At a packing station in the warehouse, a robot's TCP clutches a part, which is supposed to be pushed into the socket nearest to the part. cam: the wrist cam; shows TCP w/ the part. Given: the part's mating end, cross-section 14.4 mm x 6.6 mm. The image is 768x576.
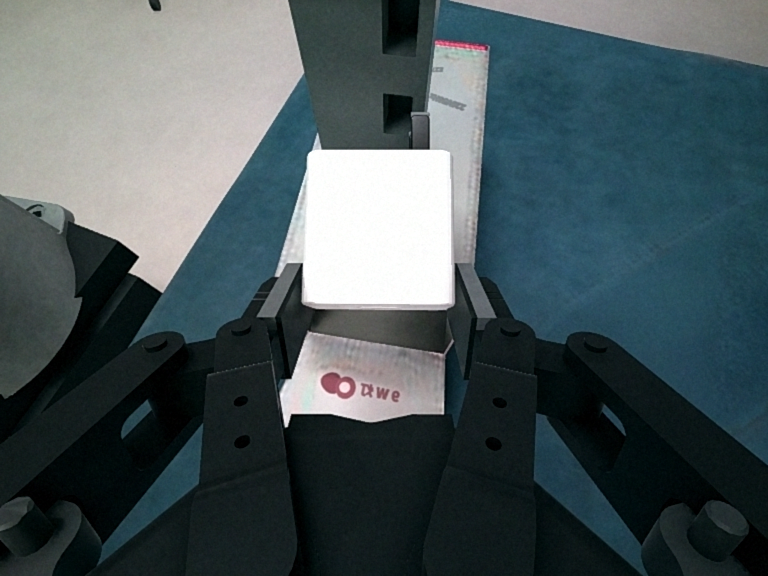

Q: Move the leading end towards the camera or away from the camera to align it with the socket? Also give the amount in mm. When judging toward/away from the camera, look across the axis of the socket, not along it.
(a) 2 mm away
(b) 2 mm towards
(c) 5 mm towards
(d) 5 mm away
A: a
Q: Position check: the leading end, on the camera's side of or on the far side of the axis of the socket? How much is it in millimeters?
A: camera's side, 2 mm
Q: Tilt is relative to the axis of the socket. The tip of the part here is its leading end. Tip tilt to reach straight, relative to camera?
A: 14.9° away from the camera.
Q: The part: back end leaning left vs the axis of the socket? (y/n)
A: no
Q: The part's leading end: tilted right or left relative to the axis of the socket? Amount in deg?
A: left, 10.2°
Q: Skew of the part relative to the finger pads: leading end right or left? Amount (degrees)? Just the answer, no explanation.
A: right, 0.6°
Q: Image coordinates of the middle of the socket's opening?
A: (397, 116)
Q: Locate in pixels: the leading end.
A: (418, 122)
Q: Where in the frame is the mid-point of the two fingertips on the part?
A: (378, 291)
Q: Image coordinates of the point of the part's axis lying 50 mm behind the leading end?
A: (419, 254)
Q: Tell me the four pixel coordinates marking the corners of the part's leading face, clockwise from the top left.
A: (411, 111), (429, 111), (426, 133), (409, 133)
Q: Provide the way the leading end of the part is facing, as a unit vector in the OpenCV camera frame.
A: [0.01, -0.99, 0.12]
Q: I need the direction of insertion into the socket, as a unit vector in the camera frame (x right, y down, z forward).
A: [0.17, -0.91, 0.38]
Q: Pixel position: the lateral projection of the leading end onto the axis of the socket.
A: (395, 122)
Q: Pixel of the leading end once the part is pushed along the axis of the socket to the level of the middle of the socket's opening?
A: (420, 116)
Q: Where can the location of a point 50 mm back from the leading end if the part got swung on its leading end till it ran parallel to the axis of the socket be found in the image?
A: (398, 238)
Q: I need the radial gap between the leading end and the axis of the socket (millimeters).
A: 9 mm
